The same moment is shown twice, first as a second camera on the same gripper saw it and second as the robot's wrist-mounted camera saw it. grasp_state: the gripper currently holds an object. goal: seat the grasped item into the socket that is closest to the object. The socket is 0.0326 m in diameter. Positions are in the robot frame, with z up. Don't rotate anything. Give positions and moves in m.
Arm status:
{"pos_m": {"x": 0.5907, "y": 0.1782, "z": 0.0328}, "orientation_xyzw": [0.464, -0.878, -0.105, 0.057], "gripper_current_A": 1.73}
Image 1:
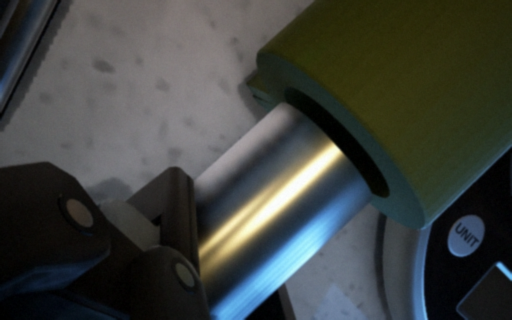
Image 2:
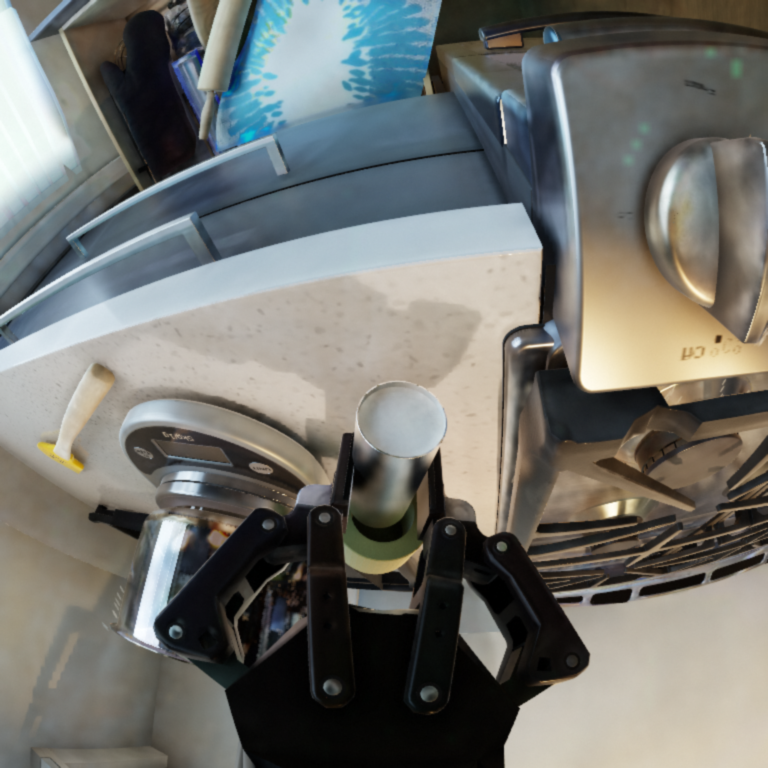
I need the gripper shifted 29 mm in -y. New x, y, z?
{"x": 0.5907, "y": 0.1492, "z": 0.0328}

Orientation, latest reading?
[0.464, -0.878, -0.105, 0.057]
